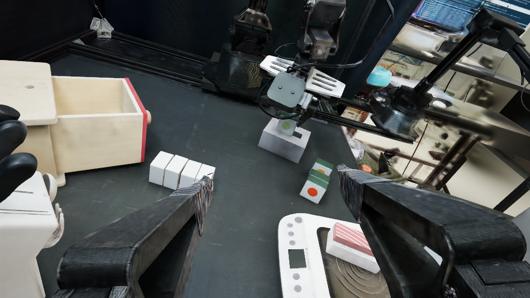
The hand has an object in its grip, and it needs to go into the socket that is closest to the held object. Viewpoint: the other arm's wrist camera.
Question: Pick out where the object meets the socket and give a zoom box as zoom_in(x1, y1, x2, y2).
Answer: zoom_in(220, 100, 320, 200)
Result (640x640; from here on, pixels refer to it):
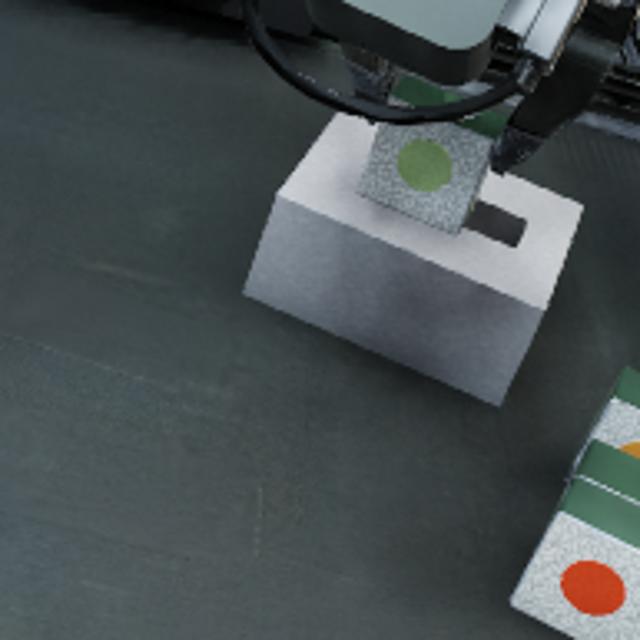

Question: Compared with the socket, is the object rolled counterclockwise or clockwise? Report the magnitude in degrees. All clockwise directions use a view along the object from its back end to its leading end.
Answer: Clockwise, 1 degree

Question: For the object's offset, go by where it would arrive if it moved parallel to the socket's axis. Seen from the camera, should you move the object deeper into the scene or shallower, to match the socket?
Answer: Deeper

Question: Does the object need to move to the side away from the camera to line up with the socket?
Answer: Yes

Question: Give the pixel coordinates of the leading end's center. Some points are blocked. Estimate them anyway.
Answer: (413, 203)

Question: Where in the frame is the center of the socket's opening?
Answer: (470, 212)

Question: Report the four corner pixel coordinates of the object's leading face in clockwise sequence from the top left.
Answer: (371, 169), (471, 212), (457, 237), (354, 193)

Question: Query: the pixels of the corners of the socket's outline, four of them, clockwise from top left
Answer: (424, 175), (529, 220), (516, 250), (408, 203)

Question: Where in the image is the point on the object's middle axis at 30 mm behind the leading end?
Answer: (443, 127)

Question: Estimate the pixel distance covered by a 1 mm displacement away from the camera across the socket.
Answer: 1.4

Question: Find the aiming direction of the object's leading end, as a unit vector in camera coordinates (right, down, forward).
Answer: [-0.28, 0.80, 0.54]

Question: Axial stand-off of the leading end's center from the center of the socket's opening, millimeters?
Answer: 1 mm

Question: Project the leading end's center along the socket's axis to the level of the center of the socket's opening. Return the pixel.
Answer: (412, 206)

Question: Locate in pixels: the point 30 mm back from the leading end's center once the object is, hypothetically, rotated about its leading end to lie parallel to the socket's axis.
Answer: (444, 127)
